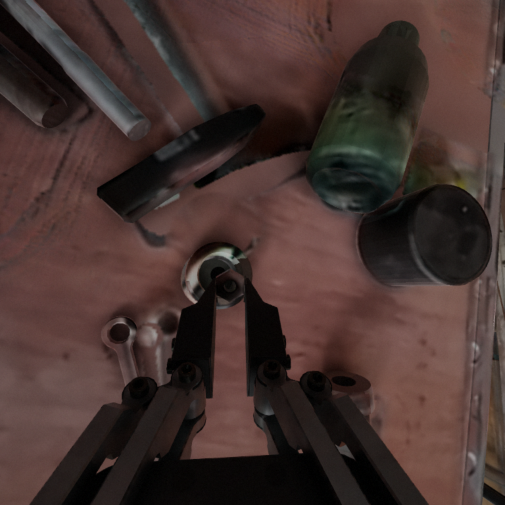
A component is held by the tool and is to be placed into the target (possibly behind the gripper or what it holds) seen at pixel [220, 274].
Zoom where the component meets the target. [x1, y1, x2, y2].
[150, 230, 280, 360]
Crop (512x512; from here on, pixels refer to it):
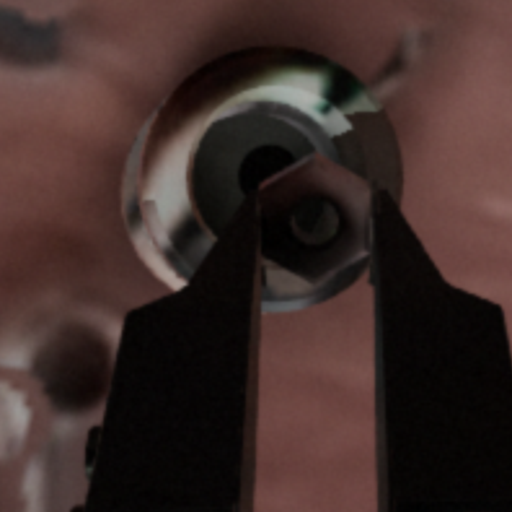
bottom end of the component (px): [315, 211]
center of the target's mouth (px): [279, 176]
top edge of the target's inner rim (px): [280, 87]
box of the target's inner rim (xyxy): [189, 87, 365, 266]
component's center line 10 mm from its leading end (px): [314, 222]
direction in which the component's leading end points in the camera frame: [-0.07, -0.03, 1.00]

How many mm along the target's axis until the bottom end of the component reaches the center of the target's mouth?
Hard to tell when looking along the axis: probably 8 to 25 mm. A side view would help.
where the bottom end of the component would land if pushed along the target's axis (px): [298, 212]

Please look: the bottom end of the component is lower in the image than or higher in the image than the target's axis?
lower

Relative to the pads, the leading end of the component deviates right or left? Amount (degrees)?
0°

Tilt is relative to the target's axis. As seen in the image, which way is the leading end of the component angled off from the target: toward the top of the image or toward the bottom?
top

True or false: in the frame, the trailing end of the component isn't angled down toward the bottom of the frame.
False

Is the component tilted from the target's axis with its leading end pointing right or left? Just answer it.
right

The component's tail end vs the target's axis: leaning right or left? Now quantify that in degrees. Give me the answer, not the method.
12° left
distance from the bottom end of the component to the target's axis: 5.8 mm
